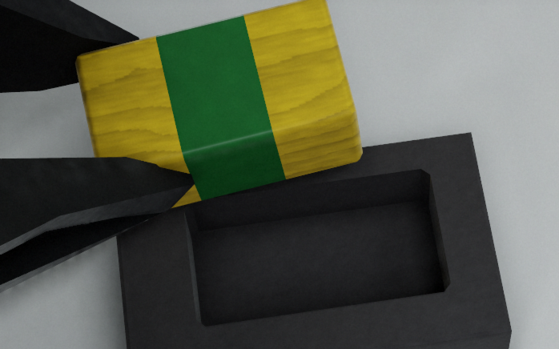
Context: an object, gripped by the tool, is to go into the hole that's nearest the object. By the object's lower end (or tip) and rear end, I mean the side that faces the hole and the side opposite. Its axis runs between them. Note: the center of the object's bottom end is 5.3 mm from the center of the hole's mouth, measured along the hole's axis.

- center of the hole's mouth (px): [315, 245]
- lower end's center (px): [230, 133]
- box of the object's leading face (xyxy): [98, 46, 365, 223]
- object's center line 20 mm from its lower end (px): [214, 87]
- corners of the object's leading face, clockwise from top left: [98, 104], [333, 46], [365, 162], [123, 223]
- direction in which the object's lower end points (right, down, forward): [0.03, 0.33, 0.94]
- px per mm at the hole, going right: 5.4
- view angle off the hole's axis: 26°
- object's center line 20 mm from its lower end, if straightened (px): [220, 77]
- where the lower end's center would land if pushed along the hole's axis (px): [233, 147]
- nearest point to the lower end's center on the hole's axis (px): [314, 233]

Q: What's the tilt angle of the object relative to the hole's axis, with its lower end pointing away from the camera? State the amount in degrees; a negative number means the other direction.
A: 5

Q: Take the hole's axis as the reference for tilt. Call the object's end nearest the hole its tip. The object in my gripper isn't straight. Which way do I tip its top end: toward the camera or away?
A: Away from the camera.

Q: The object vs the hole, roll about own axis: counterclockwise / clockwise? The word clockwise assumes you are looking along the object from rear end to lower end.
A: counterclockwise

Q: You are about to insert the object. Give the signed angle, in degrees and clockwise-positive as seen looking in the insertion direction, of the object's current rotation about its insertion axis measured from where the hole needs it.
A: -5°

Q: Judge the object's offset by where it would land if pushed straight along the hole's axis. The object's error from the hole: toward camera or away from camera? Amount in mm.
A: Away from camera, 23.2 mm.

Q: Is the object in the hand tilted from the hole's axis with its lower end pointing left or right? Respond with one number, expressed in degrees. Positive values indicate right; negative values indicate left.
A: 3
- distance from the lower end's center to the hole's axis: 0.0264 m
